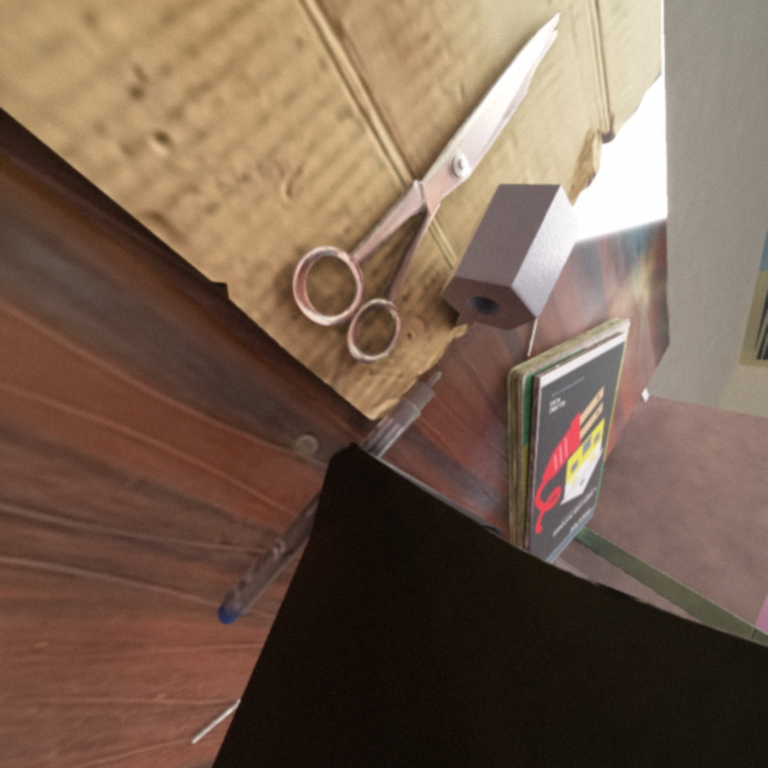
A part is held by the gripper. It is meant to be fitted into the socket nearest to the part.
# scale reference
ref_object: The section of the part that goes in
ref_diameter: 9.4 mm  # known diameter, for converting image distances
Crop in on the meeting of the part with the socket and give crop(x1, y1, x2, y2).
crop(370, 230, 620, 480)
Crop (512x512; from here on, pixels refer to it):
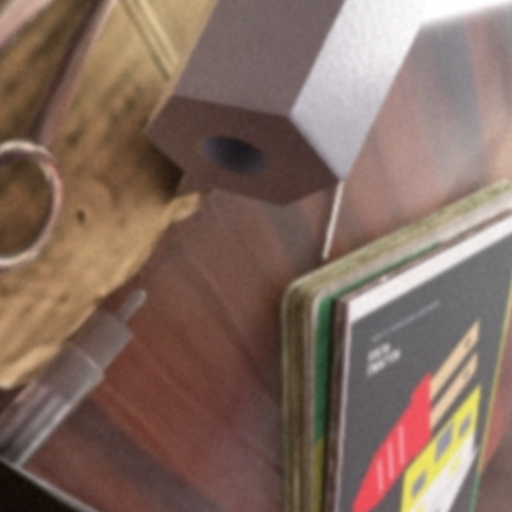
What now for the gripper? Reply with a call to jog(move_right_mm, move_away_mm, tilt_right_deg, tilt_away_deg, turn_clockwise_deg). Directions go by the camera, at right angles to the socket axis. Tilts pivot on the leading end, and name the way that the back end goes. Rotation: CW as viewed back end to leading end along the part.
jog(4.0, 0.3, 15, 5, 0)
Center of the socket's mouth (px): (233, 156)
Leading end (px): (143, 291)
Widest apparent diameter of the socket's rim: 72 px
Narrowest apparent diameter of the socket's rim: 33 px
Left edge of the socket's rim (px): (200, 143)
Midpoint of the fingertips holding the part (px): (3, 457)
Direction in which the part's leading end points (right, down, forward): [0.67, -0.74, 0.07]
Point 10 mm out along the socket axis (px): (210, 203)
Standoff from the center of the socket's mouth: 30.4 mm
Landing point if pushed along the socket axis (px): (213, 147)
